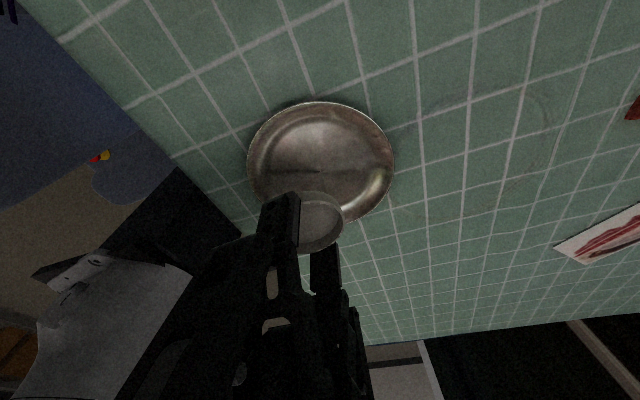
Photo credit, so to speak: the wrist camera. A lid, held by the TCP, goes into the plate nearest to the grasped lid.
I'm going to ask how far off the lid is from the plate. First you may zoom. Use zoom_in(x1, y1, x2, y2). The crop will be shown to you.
zoom_in(180, 30, 480, 330)
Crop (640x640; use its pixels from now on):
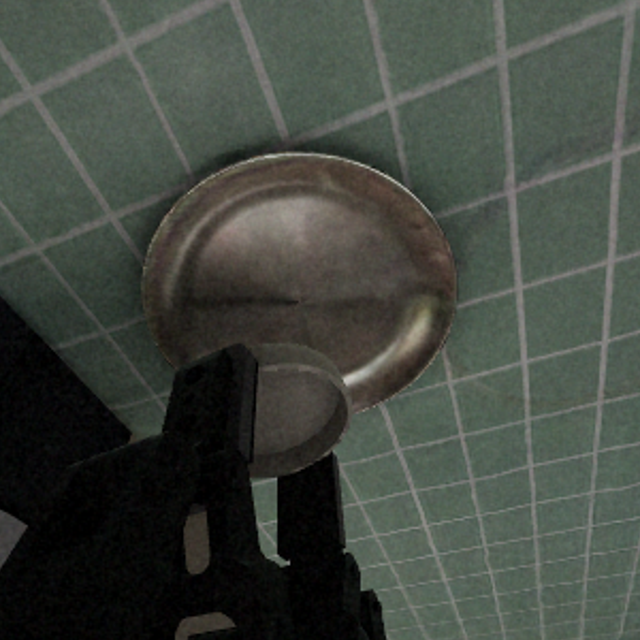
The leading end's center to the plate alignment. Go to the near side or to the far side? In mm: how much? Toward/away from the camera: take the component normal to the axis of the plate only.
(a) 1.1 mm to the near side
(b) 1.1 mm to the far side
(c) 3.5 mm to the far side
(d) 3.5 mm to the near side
c
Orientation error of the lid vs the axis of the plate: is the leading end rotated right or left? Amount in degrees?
left, 13°
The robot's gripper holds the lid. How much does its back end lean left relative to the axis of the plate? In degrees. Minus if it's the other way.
-13
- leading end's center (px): (269, 403)
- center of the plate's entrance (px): (297, 318)
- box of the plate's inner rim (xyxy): [147, 160, 449, 420]
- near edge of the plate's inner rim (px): (304, 159)
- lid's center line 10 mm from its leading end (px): (275, 424)
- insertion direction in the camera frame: [-0.01, -0.64, 0.76]
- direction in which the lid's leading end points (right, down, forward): [-0.23, -0.62, 0.75]
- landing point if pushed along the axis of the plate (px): (275, 310)
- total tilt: 13°
